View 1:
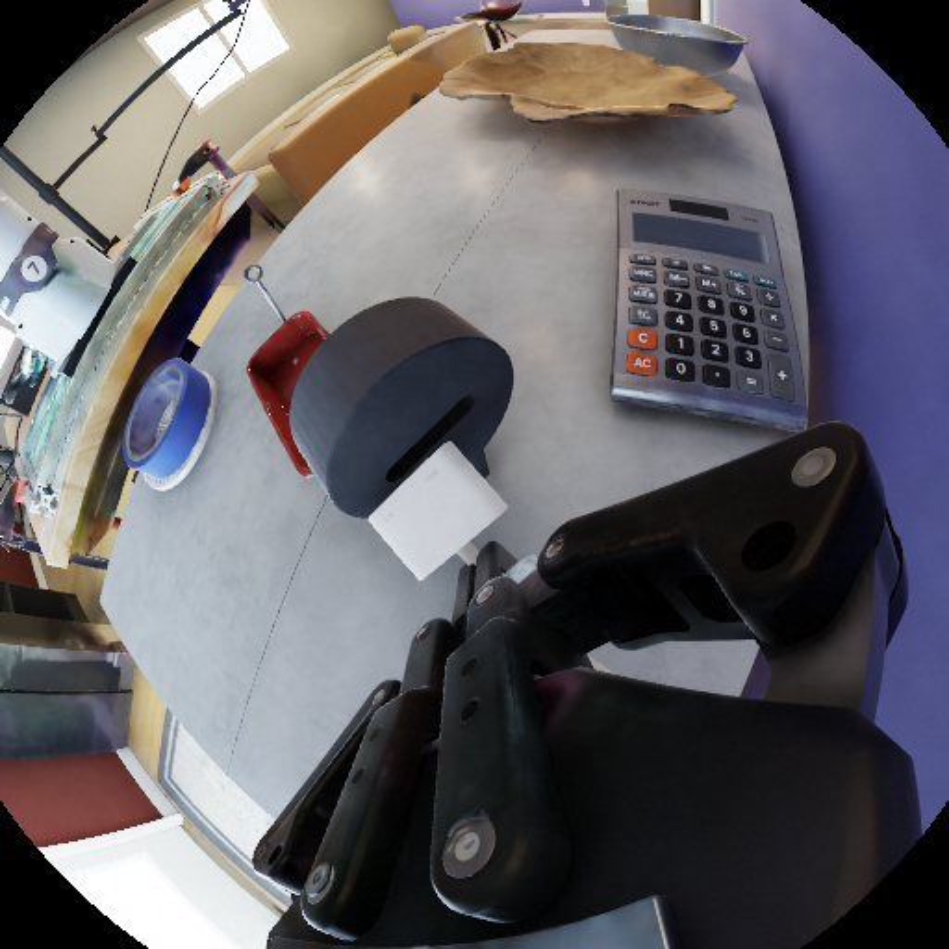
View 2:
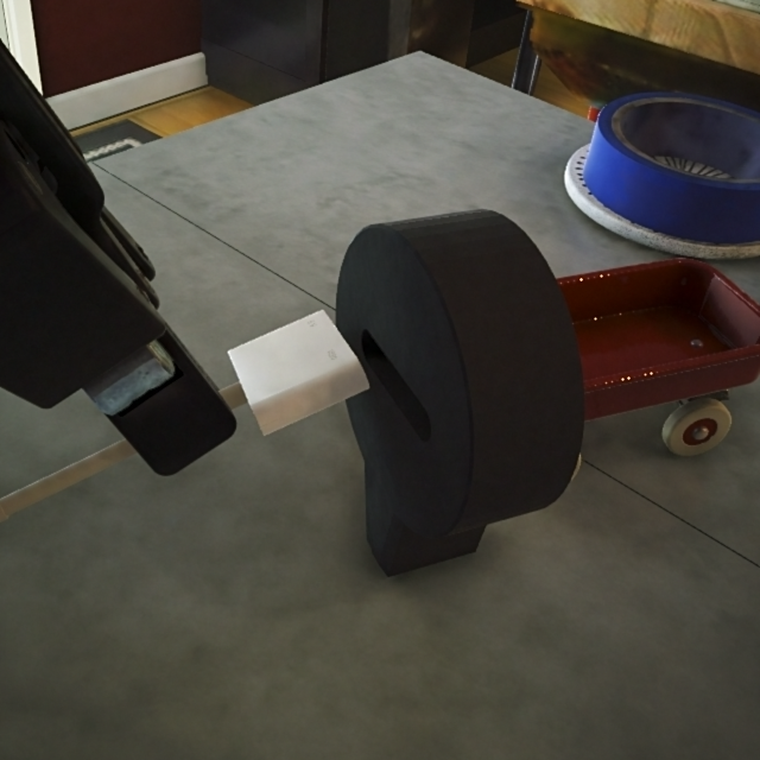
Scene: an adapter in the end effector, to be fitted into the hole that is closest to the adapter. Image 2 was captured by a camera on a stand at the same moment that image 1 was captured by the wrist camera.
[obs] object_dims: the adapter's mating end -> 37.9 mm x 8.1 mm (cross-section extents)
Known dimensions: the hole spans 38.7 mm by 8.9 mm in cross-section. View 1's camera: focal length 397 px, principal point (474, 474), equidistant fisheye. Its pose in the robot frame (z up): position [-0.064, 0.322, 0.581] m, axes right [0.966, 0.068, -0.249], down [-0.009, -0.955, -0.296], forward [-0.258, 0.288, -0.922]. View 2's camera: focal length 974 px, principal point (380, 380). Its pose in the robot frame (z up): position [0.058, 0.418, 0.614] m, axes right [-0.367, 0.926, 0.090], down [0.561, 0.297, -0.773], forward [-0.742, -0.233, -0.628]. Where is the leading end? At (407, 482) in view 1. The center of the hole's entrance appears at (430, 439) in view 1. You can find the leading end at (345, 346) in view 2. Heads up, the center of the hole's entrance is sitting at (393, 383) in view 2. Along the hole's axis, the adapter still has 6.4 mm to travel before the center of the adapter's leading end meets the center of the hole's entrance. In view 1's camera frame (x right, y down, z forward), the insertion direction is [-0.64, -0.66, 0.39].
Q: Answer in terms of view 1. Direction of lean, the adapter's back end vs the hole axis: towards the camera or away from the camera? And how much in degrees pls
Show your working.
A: If it were straight, the adapter would be seen about 62° from end-on
It's seen about 81° from end-on
Its back end leans 81 - 62 = 19° away from the camera, so its leading end points towards the camera
Answer: away, 19°
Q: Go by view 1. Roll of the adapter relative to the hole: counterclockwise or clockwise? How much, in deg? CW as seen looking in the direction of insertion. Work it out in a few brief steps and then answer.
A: Across its leading end, its midline runs from (370, 518) to (449, 441)
Matched to the hole, that would run from (364, 520) to (452, 441)
So it's rolled about 14° counterclockwise
Answer: counterclockwise, 14°
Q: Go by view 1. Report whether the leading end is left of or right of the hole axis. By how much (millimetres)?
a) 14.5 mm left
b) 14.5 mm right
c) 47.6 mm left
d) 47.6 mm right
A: a
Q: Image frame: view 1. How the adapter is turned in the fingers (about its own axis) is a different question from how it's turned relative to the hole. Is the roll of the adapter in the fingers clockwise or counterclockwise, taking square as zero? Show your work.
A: Across its leading end, its midline runs from (370, 518) to (449, 441)
Square in the fingers, that would run from (367, 519) to (451, 441)
So it's rolled about 6° counterclockwise
Answer: counterclockwise
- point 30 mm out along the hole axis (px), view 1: (492, 504)
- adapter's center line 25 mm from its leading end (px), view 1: (460, 543)
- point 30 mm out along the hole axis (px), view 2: (270, 409)
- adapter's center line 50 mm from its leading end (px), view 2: (149, 433)
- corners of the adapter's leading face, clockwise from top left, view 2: (320, 305), (361, 363), (372, 393), (331, 332)
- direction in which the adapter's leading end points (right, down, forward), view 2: [0.91, -0.41, 0.11]
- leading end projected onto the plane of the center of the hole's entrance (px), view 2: (369, 341)
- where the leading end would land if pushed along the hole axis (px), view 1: (395, 468)
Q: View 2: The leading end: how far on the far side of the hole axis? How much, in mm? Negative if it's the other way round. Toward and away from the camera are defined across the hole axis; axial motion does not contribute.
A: 9.7
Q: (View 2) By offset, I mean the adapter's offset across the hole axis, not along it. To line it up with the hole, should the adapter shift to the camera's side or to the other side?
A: the camera's side
